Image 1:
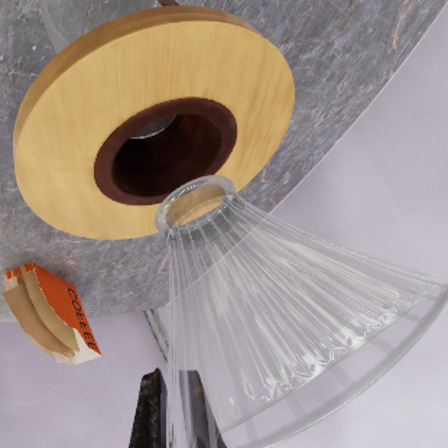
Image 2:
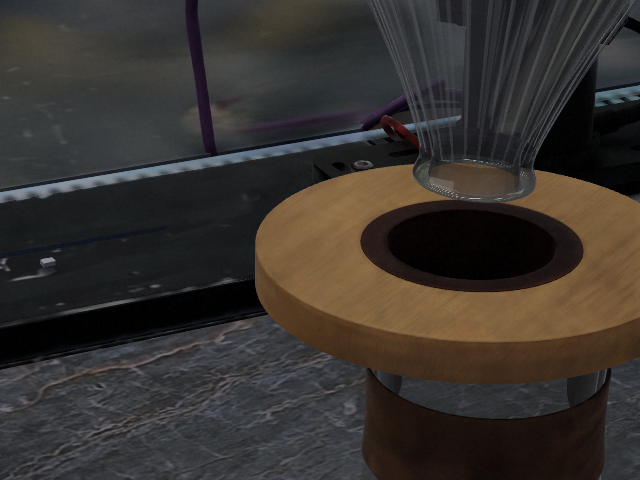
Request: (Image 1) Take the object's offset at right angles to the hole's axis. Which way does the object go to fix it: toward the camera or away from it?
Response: Toward the camera, 5 mm.
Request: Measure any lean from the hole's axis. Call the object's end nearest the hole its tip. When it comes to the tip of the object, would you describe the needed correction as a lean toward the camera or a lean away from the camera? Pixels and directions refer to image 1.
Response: Toward
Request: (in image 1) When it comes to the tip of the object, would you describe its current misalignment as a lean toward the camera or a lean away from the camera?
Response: Away
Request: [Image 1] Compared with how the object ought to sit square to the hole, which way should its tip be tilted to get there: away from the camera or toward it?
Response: Toward it
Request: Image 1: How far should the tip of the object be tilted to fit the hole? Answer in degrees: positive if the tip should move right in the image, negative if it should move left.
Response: +3°
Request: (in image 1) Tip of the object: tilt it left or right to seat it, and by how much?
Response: Right by 3°
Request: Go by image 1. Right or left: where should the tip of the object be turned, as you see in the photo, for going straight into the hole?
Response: right
